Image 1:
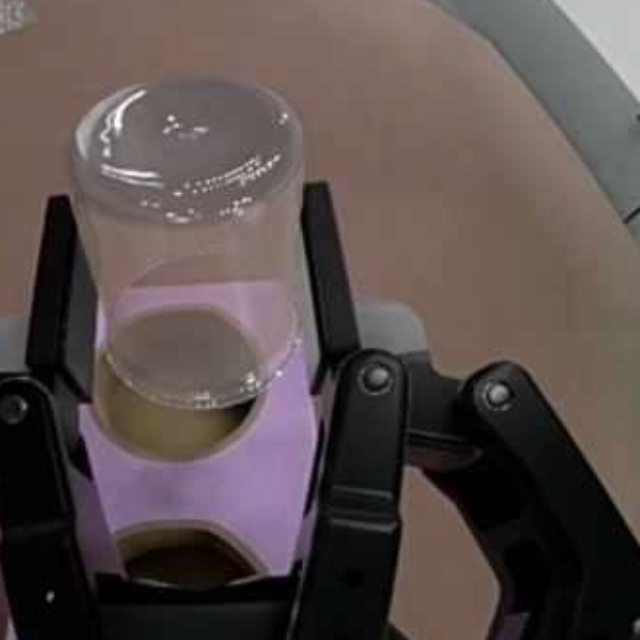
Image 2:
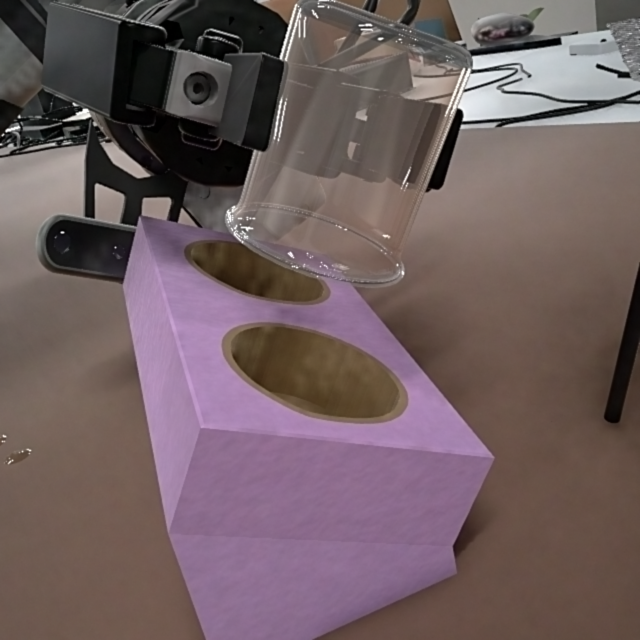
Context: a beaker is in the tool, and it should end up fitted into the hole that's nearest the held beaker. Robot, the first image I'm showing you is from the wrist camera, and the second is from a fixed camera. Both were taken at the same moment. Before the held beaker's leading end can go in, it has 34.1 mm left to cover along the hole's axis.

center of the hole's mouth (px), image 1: (176, 375)
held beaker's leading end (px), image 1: (203, 320)
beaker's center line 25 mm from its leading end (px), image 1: (195, 252)
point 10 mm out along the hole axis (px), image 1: (172, 359)
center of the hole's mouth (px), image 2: (315, 369)
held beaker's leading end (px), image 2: (314, 246)
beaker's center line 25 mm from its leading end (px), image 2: (344, 156)
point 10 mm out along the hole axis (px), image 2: (326, 338)
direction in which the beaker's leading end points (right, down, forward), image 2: [-0.31, 0.87, 0.39]
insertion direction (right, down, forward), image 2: [-0.31, 0.88, 0.35]
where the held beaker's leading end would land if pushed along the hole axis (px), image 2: (277, 357)
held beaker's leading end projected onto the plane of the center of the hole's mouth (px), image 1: (212, 384)

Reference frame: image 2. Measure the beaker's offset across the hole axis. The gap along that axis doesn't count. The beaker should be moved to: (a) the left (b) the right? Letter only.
b

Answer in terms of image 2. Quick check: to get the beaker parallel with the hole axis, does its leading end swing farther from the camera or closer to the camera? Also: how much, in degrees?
2° closer

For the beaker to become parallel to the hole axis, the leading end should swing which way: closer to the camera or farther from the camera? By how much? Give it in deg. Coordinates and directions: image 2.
2° closer

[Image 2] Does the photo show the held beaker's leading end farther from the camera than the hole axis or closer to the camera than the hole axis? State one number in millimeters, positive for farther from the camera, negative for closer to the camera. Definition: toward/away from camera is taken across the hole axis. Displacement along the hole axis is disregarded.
-1.3

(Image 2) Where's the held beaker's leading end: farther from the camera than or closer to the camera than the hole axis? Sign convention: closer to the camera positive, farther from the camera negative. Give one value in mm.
1.3
